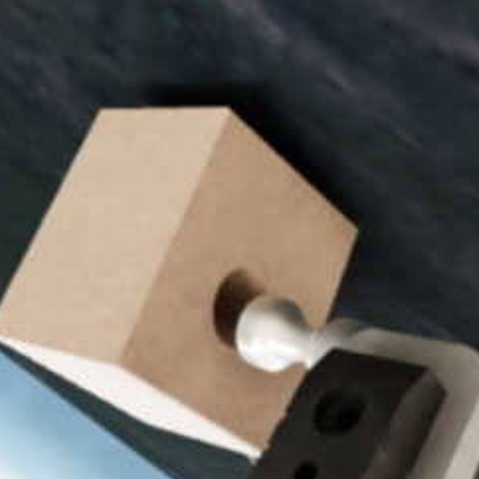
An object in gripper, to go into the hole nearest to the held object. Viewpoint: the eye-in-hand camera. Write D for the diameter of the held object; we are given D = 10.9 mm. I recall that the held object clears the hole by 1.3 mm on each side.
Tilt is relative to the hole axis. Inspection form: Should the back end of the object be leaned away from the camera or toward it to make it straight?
The back end should be leaned 4° away from the camera.
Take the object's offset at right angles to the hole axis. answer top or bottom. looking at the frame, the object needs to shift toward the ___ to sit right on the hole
top
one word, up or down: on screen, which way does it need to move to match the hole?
up
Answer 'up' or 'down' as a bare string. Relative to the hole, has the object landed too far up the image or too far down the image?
down
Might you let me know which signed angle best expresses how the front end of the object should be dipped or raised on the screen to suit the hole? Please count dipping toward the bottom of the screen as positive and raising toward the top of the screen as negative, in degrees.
+6°
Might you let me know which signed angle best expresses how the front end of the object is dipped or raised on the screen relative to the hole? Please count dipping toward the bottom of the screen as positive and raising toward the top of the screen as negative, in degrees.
-6°
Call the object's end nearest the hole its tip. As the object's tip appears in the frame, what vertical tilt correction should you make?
Tip tilted down
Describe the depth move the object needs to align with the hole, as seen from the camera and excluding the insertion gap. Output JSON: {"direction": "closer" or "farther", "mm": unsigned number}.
{"direction": "farther", "mm": 9}
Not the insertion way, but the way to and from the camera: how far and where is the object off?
9 mm too close to the camera
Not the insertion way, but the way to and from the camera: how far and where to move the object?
9 mm farther from the camera
